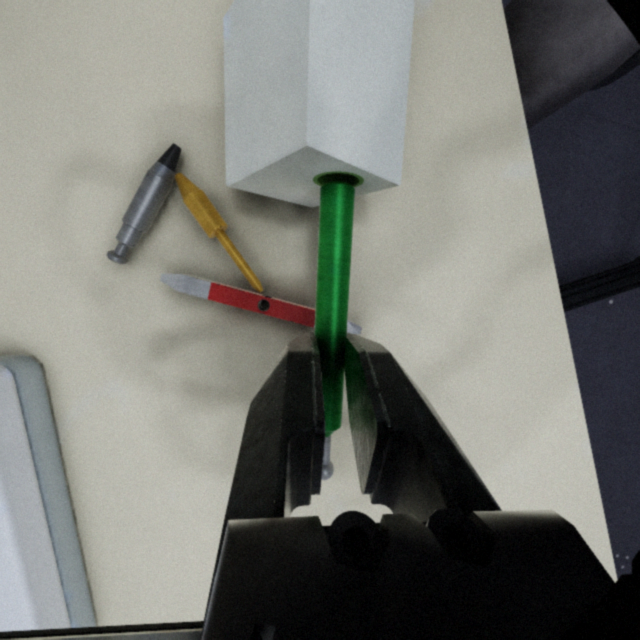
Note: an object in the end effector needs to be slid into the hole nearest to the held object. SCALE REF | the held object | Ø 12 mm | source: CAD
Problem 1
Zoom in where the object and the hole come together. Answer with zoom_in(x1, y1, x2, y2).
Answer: zoom_in(260, 160, 410, 310)
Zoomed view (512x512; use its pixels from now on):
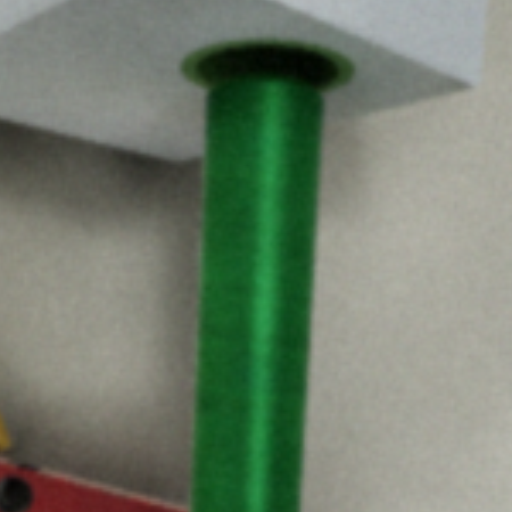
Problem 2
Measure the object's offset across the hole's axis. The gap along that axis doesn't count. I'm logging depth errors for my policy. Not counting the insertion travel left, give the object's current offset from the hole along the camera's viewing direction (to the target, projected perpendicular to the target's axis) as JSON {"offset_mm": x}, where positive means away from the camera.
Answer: {"offset_mm": 2.6}
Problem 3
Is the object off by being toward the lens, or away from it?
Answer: Away from the lens, 2.6 mm.
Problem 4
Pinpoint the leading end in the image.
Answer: (265, 90)
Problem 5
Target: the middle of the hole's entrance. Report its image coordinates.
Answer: (267, 71)
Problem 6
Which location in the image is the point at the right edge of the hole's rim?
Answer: (339, 73)
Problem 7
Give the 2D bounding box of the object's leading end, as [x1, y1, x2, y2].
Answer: [206, 69, 324, 109]
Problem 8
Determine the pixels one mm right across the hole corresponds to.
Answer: 10.2
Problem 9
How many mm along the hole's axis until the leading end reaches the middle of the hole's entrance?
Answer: 1.0 mm
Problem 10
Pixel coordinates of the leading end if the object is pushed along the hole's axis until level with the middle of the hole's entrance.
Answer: (265, 80)
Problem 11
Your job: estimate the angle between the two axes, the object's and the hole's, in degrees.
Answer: 0.8°
